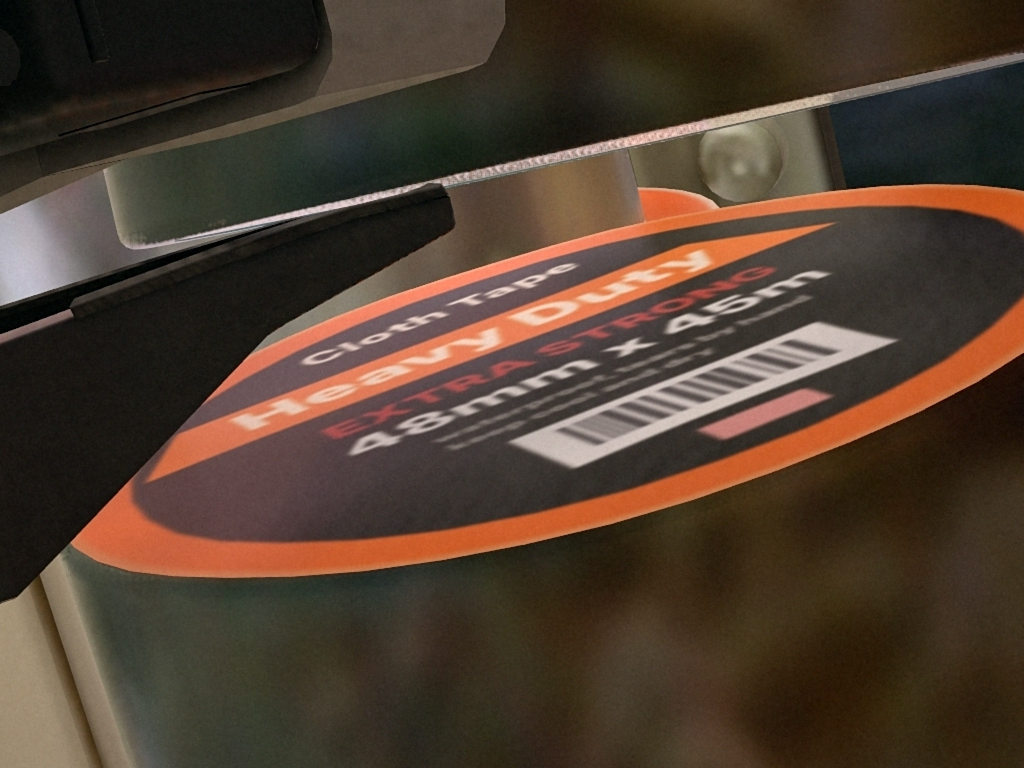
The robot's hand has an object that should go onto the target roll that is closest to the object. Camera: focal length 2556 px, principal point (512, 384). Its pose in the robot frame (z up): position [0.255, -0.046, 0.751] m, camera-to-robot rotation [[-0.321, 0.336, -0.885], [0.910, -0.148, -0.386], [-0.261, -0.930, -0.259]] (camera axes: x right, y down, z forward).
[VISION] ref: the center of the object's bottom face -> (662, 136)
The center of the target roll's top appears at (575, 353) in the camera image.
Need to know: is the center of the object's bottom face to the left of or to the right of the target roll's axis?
Right
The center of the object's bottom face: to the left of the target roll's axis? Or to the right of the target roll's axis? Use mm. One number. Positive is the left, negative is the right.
-16.0
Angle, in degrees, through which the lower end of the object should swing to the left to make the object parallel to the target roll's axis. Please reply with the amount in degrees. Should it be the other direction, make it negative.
-3
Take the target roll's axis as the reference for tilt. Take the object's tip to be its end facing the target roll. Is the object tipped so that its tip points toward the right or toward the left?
Its tip points toward the left.
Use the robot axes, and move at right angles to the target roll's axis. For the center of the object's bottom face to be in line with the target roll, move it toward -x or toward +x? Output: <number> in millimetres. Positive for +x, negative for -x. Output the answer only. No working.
7.3
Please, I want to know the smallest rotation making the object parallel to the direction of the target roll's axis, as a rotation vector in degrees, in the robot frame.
[-1, 11, 0]
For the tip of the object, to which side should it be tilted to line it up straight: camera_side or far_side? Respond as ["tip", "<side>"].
["tip", "far_side"]
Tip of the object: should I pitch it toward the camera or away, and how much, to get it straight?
Away, 11°
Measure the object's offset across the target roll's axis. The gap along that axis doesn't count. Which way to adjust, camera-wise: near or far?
Near.
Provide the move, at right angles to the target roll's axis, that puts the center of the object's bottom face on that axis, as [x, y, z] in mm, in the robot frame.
[7.3, -14.4, 0.0]
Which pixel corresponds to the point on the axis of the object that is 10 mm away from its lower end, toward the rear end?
(644, 50)
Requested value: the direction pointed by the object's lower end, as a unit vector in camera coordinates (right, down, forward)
[0.21, 0.98, 0.07]
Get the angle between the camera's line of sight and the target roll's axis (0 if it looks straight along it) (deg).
75
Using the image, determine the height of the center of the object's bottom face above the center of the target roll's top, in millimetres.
21.5
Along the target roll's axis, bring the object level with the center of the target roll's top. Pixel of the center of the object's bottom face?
(708, 314)
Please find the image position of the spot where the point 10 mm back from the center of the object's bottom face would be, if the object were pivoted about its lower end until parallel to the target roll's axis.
(641, 51)
